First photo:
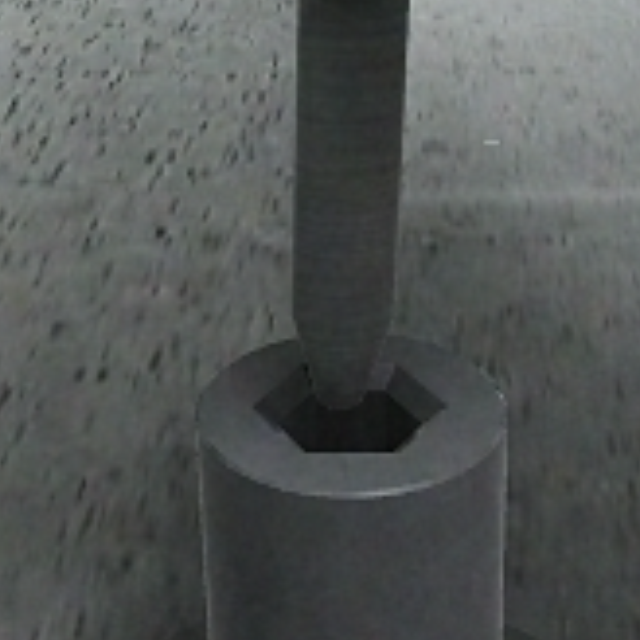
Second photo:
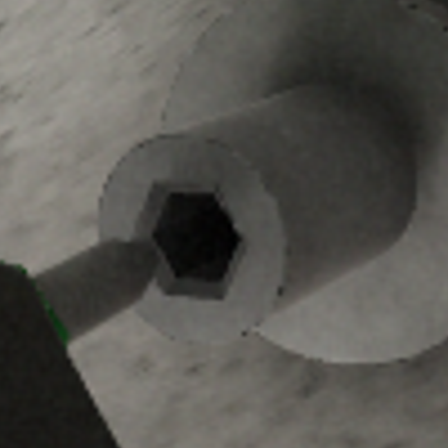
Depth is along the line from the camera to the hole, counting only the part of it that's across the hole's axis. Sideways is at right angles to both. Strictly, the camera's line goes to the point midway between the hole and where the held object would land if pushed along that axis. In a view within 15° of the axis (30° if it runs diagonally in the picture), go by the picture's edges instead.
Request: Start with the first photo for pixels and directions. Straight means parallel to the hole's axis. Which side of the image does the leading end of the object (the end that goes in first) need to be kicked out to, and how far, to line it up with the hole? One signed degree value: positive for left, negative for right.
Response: -2.8°
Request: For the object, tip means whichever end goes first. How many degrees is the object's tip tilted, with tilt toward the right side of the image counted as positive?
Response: -2.8°
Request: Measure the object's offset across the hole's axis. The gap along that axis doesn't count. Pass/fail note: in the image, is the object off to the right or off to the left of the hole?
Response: Off to the left
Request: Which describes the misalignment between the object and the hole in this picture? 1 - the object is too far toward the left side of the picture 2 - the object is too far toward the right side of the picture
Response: 1
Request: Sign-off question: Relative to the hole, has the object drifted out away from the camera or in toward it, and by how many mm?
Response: In toward the camera, 4 mm
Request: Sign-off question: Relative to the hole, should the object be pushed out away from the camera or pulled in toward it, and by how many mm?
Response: Out away from the camera, 4 mm
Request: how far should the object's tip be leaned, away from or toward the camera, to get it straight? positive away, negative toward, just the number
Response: +3.9°
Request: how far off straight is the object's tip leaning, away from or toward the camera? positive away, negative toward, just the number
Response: -3.9°
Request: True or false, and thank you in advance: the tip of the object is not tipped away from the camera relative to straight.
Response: True
